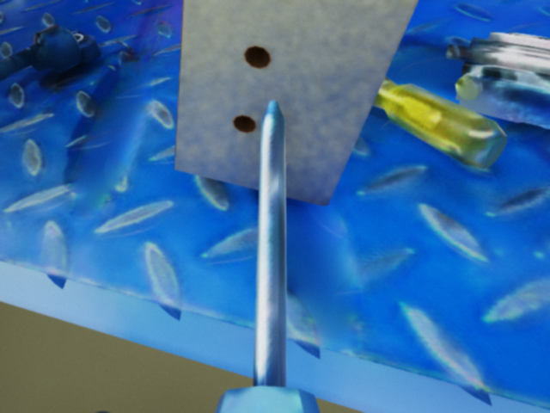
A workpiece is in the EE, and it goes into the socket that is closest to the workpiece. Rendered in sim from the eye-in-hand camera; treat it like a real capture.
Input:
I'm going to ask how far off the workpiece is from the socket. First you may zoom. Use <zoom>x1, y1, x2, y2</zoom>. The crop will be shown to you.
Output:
<zoom>200, 10, 380, 190</zoom>
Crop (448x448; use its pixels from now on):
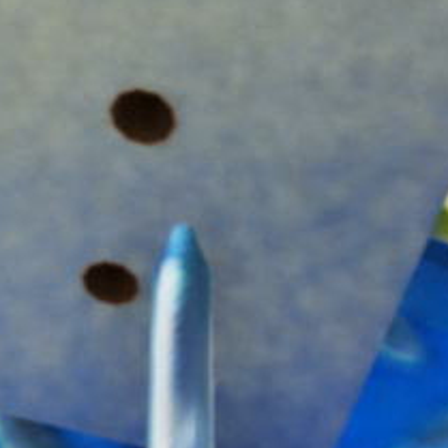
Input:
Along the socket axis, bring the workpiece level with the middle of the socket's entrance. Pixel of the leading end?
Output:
(205, 138)
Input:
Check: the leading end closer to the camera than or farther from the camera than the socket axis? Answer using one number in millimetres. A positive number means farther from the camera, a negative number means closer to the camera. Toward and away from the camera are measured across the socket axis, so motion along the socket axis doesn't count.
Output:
0.2
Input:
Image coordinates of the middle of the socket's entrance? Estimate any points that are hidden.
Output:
(142, 117)
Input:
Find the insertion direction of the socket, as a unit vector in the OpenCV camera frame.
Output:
[0.14, -0.73, 0.67]
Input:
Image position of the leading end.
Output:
(182, 231)
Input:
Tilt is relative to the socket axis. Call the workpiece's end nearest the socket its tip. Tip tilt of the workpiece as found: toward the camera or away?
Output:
As found, the tip is tilted 7° toward the camera.
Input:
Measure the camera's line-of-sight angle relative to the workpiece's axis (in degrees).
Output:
44
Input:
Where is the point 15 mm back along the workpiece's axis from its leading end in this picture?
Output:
(182, 341)
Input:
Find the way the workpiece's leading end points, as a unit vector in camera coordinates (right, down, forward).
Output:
[0.00, -0.83, 0.55]
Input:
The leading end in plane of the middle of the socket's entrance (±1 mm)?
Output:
no
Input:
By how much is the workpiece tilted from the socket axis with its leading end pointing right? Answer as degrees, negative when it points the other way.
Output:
-10
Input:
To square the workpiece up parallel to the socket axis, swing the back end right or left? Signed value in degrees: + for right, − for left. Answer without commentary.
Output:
-10
